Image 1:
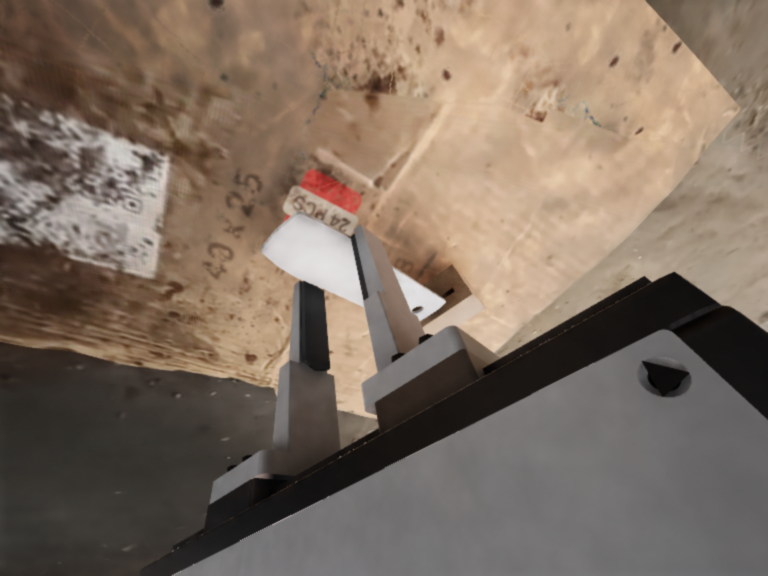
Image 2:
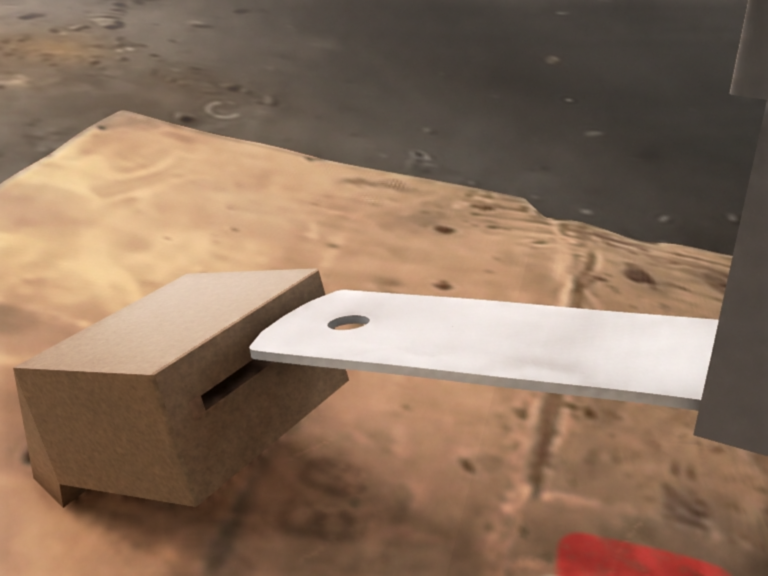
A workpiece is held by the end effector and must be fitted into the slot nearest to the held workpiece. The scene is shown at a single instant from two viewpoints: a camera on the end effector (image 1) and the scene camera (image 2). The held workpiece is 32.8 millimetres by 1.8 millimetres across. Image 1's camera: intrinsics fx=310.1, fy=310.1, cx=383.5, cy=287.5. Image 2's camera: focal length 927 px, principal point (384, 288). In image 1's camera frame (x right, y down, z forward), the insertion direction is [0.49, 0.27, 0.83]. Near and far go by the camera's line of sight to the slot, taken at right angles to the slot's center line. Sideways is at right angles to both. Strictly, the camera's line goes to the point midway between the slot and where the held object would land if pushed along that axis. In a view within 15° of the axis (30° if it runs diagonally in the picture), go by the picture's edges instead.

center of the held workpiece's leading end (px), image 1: (427, 315)
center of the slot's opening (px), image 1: (432, 303)
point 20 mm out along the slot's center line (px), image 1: (421, 296)
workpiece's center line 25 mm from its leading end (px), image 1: (408, 304)
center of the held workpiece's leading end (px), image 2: (285, 319)
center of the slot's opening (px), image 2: (261, 361)
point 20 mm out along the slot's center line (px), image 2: (342, 364)
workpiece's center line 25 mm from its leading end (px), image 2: (396, 330)
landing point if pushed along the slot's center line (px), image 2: (273, 319)
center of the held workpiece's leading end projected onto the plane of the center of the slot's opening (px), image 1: (429, 316)
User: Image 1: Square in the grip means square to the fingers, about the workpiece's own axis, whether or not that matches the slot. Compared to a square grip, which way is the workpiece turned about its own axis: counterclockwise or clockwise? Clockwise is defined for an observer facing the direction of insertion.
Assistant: clockwise
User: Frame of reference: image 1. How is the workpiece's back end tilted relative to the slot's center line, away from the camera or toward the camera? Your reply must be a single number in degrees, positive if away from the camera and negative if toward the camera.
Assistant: 7
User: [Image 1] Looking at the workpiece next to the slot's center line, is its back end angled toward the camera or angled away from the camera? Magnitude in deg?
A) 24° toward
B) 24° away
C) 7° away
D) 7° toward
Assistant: C
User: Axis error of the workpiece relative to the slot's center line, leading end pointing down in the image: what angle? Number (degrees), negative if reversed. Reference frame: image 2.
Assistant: -4
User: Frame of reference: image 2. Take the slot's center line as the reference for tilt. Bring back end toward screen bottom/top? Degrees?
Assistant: Toward screen top, 4°
